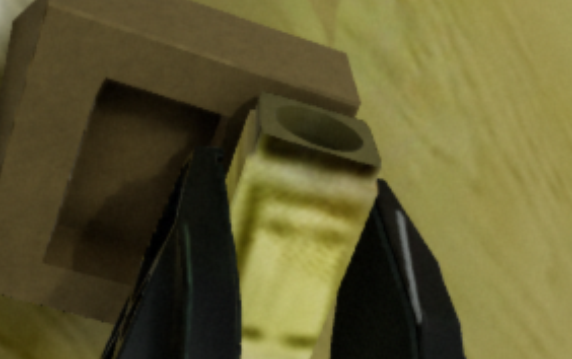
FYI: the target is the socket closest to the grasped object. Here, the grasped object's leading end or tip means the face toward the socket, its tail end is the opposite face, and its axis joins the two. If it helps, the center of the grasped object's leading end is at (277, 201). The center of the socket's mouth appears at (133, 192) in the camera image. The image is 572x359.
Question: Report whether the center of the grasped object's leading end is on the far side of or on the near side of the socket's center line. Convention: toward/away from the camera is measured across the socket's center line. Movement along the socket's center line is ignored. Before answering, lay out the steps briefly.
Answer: Leading end at (277, 201), socket at (133, 192)
Gap along the axis ≈ 4.2 mm
Pushed straight in, it lands at (276, 188)
Its miss has a component of 15.0 px to the near side
Scale that way ≈ 4.54 px/mm
Offset = 15.0 / 4.54 = 3.3 mm
Final answer: near side
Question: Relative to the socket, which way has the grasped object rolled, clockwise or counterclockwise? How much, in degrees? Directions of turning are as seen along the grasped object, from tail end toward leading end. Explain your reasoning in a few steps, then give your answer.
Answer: Across its leading end, its midline runs from (222, 185) to (331, 216)
Matched to the socket, that would run from (222, 184) to (331, 218)
So it's rolled about 2° counterclockwise
Final answer: counterclockwise, 2°
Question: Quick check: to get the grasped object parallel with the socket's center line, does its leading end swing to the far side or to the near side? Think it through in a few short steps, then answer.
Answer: If it were straight, the grasped object would be seen about 34° from end-on
It's seen about 28° from end-on
Its tail end leans 34 - 28 = 6° to the near side, so its leading end points to the far side
Final answer: near side
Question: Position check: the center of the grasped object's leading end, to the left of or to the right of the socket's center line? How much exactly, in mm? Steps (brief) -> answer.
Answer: Leading end at (277, 201), socket at (133, 192)
Gap along the axis ≈ 4.2 mm
Pushed straight in, it lands at (276, 188)
Its miss has a component of 142.9 px right
Scale that way ≈ 5.33 px/mm
Offset = 142.9 / 5.33 = 26.8 mm
Final answer: right, 26.8 mm
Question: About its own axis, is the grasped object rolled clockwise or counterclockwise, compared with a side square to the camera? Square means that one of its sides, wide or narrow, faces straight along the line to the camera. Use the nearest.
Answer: clockwise
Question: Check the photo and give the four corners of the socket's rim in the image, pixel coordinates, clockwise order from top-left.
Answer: (101, 76), (232, 117), (161, 295), (40, 262)
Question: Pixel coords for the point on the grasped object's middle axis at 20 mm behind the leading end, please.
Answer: (284, 262)
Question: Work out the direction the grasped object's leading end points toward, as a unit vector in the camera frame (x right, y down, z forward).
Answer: [-0.05, -0.29, 0.96]
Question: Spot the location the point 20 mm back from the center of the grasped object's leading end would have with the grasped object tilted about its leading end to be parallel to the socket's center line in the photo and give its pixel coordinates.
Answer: (281, 272)
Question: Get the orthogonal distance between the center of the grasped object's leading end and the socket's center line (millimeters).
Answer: 27.0 mm
